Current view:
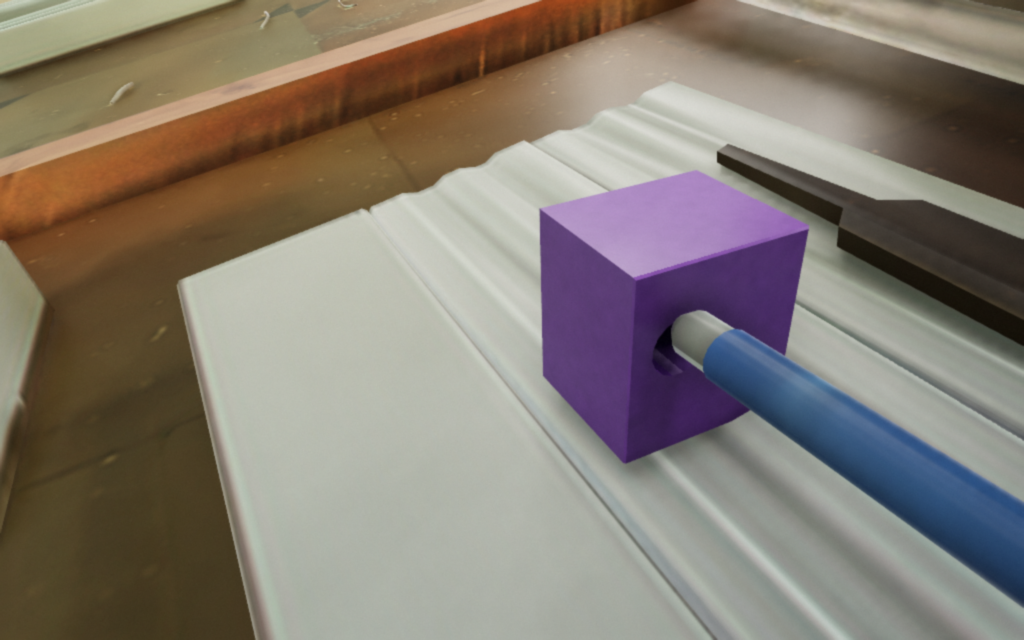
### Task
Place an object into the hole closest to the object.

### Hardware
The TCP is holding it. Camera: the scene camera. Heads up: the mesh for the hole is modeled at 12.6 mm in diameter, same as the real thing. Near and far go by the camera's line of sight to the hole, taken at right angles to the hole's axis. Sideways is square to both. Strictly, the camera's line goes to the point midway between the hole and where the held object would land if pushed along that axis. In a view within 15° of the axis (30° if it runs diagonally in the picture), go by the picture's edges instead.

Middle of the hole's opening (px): x=680, y=346
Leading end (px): x=682, y=326
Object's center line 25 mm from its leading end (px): x=783, y=393
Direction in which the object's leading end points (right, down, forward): [-0.44, -0.40, 0.81]
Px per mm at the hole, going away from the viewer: 3.5
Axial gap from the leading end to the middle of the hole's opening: 2 mm
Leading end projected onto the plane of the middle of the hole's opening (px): x=675, y=321
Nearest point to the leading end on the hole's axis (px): x=687, y=352
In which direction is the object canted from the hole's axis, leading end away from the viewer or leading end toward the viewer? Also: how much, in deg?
3 degrees away
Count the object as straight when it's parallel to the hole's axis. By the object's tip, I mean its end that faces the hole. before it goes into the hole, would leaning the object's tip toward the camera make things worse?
no
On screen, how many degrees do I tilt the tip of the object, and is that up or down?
3°, up
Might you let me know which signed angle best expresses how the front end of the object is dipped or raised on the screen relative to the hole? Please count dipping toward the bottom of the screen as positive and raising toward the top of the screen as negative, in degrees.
+3°
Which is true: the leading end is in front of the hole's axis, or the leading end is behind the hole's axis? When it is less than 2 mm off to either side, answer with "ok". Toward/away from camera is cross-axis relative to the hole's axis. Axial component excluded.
In front
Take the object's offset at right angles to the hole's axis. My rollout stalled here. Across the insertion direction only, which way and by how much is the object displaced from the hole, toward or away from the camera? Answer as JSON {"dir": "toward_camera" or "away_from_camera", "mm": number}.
{"dir": "toward_camera", "mm": 6}
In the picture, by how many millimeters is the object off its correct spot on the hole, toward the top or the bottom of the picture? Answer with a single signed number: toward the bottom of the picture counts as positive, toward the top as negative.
-3 mm
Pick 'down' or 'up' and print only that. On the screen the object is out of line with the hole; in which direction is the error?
up
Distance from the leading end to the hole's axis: 6 mm
